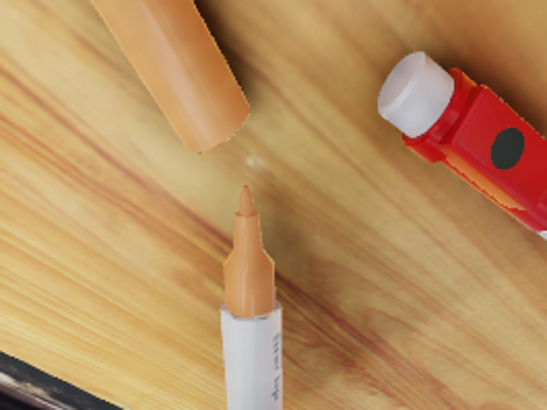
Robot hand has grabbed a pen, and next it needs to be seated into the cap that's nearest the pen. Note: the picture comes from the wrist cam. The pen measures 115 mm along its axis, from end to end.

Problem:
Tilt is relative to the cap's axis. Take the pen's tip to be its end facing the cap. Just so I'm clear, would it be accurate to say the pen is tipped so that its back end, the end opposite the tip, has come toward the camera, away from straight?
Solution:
Yes
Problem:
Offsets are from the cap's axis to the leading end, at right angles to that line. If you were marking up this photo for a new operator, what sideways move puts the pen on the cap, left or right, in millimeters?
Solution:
Right, 1 mm
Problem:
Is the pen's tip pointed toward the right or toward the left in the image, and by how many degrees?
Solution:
Toward the right, 29.8°
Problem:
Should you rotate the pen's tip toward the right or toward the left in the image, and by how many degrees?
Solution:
Toward the left, 29.8°
